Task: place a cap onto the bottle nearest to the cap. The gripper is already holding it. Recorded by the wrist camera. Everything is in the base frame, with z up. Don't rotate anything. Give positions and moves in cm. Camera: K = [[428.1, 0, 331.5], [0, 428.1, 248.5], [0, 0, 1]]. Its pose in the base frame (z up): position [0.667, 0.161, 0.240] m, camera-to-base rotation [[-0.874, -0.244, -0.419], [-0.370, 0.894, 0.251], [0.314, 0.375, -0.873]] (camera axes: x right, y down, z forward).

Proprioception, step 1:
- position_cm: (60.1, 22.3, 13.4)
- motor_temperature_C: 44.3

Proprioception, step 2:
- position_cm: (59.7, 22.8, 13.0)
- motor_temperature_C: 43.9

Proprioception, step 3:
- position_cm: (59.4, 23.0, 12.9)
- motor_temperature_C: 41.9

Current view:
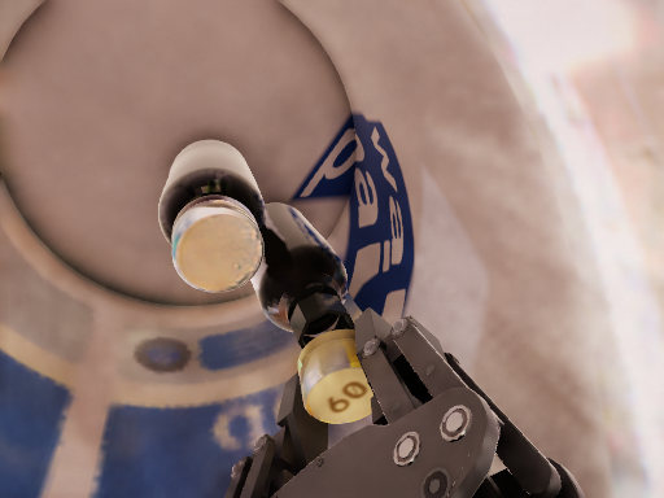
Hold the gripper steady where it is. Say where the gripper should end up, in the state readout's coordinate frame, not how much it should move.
(59.4, 23.0, 12.9)
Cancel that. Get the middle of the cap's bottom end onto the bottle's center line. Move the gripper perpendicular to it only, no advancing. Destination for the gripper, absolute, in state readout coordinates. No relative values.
(59.3, 23.0, 12.9)
